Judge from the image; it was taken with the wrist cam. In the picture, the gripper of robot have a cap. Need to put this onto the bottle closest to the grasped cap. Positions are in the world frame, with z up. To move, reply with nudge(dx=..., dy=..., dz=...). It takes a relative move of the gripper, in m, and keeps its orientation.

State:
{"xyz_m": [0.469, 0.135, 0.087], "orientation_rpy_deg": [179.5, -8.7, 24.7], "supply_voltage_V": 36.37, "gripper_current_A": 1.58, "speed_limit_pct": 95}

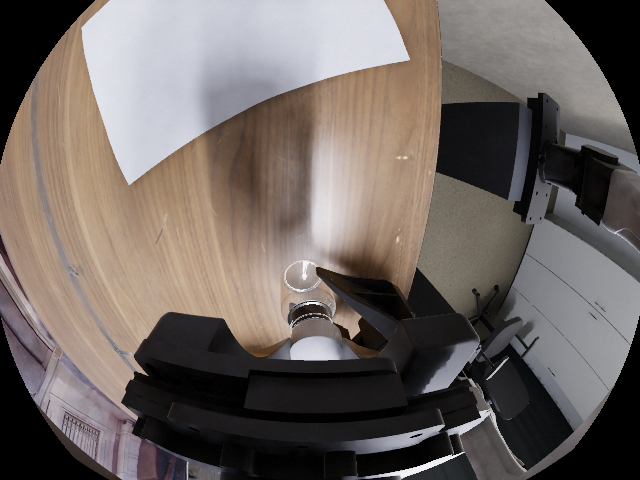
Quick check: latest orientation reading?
[179.5, -8.7, 24.7]
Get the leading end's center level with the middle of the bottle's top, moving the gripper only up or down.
nudge(dx=0.000, dy=0.000, dz=-0.004)
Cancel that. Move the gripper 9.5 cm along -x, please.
nudge(dx=-0.095, dy=0.000, dz=0.000)
